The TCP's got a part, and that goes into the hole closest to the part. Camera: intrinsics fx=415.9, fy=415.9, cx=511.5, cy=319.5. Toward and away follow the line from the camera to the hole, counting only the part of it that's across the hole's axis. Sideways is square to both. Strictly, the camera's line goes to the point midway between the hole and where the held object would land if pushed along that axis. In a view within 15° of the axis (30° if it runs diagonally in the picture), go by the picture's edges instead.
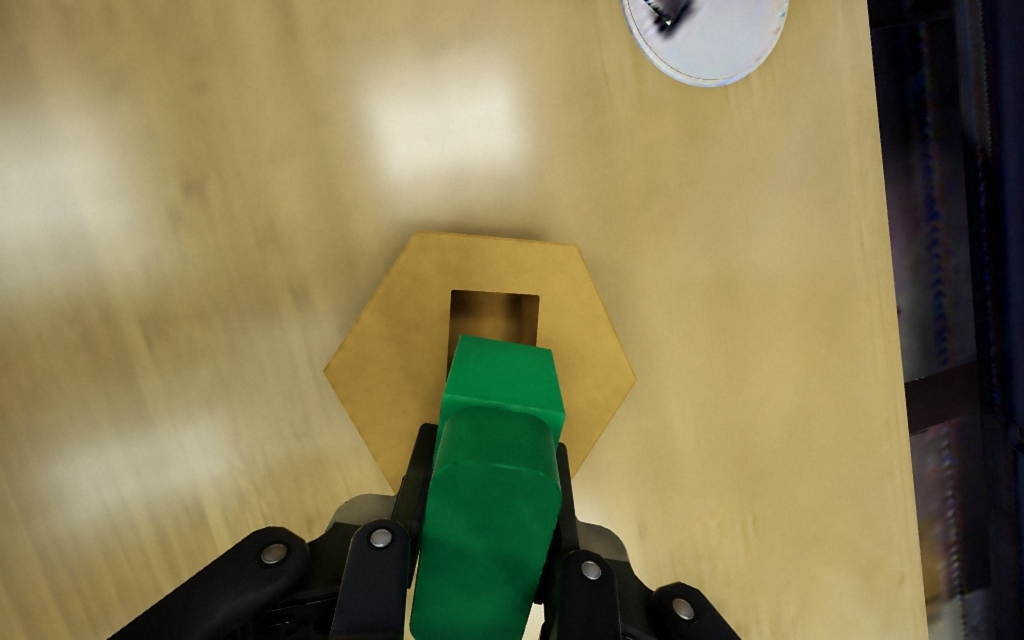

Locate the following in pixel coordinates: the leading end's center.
[491, 420]
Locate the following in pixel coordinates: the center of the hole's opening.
[490, 376]
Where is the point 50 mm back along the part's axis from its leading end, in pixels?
[482, 540]
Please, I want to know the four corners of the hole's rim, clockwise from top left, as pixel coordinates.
[451, 289], [540, 295], [527, 456], [441, 457]
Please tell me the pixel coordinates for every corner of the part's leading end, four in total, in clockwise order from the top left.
[460, 333], [552, 349], [517, 494], [437, 483]
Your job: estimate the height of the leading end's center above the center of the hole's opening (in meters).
0.018 m
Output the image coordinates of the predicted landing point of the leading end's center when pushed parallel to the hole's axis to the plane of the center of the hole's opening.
[485, 405]
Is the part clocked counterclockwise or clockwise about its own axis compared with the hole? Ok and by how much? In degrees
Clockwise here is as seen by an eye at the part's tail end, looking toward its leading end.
Clockwise, 5°
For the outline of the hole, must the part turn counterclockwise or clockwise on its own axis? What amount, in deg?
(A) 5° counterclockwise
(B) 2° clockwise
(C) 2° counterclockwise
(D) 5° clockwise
A
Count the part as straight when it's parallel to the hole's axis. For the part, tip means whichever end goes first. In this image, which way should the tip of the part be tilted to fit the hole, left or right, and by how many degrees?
Left, 15 degrees
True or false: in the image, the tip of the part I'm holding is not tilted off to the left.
True
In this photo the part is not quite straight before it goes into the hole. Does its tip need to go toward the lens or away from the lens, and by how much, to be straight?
Away from the lens, 10°
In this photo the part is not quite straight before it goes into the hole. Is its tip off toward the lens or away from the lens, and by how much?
Toward the lens, 10°
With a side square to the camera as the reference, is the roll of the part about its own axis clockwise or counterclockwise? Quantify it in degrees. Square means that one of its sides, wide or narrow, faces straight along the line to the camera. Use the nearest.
Clockwise, 6°
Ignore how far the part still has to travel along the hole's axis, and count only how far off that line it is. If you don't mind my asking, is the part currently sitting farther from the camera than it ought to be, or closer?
farther
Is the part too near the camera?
No
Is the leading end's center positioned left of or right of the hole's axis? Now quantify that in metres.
Left, 0.007 m
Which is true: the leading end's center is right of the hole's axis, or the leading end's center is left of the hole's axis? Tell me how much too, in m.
Left, 0.007 m
